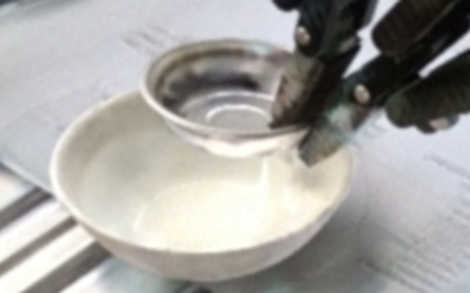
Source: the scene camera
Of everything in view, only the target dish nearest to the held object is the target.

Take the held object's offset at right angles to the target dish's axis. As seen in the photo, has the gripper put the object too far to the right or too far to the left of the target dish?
It has put it too far to the right.

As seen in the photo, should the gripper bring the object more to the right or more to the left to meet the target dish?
It should bring it more to the left.

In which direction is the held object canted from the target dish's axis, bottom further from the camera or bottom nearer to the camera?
Nearer

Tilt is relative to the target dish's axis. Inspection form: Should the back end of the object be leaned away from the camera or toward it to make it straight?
The back end should be leaned 4° toward the camera.

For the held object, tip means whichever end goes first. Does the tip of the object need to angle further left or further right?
Further right

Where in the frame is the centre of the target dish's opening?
(203, 159)

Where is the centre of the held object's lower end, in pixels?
(239, 124)

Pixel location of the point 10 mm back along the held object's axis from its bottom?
(240, 97)

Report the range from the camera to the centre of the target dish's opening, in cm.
45.6 cm

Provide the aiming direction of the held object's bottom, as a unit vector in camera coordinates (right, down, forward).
[-0.11, 0.84, 0.53]

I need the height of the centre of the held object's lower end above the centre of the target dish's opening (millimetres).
14

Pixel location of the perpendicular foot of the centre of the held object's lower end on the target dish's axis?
(202, 124)

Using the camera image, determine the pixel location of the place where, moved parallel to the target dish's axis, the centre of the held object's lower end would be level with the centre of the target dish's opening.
(240, 159)
